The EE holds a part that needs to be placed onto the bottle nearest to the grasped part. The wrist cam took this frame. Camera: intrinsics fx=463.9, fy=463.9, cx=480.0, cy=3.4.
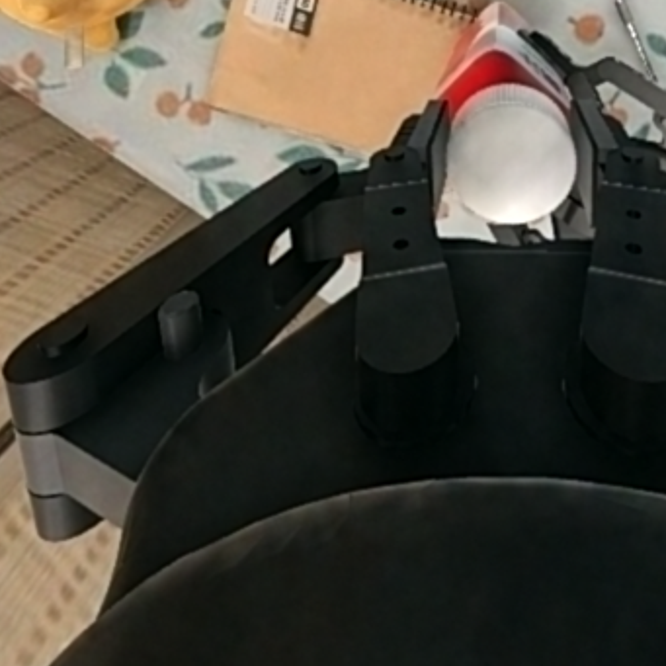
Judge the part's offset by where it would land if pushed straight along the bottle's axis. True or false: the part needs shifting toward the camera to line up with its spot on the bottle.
False
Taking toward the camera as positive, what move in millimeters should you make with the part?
-19.5 mm
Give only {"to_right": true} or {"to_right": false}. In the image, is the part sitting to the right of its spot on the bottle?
{"to_right": true}
